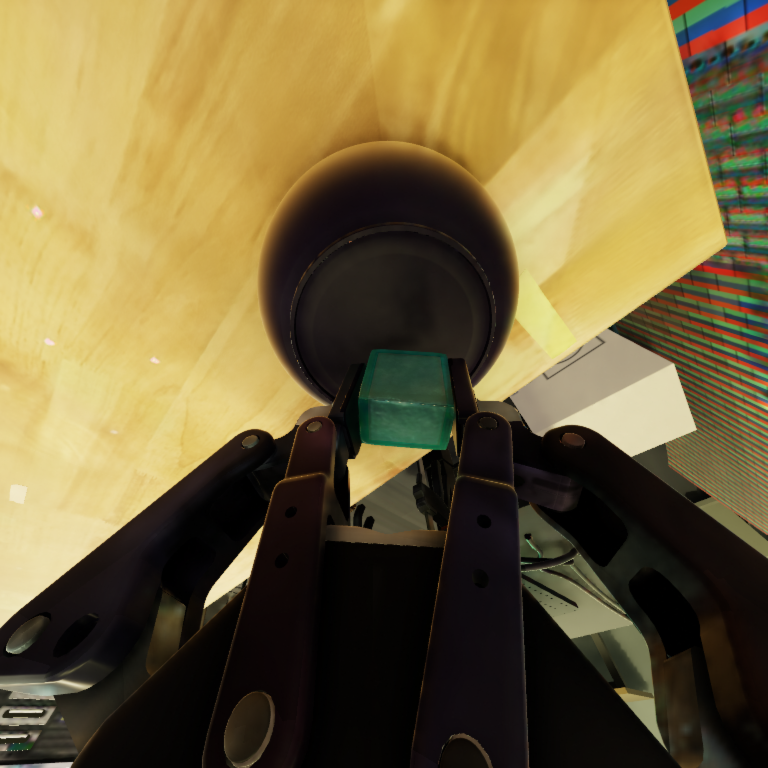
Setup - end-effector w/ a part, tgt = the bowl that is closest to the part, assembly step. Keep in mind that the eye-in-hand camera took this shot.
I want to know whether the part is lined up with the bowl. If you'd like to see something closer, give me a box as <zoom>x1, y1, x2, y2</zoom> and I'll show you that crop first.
<zoom>180, 90, 570, 480</zoom>
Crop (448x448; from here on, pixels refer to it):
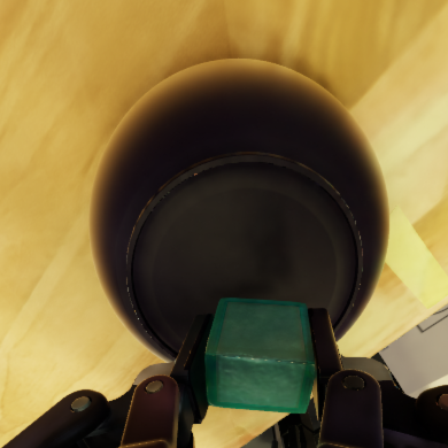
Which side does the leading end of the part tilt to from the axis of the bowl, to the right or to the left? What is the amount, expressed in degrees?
9° right
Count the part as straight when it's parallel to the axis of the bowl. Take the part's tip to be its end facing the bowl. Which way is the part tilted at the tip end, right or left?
Right
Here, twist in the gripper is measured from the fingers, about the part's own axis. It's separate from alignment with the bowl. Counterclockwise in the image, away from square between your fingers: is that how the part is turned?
No
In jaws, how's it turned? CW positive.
+8°
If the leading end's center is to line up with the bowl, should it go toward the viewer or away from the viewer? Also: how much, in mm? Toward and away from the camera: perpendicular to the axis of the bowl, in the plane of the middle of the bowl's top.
7.0 mm toward
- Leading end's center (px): [261, 325]
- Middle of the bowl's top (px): [245, 288]
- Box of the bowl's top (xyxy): [132, 161, 356, 371]
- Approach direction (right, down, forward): [-0.05, -0.57, 0.82]
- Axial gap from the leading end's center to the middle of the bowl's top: 22.1 mm
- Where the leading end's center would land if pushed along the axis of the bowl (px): [255, 300]
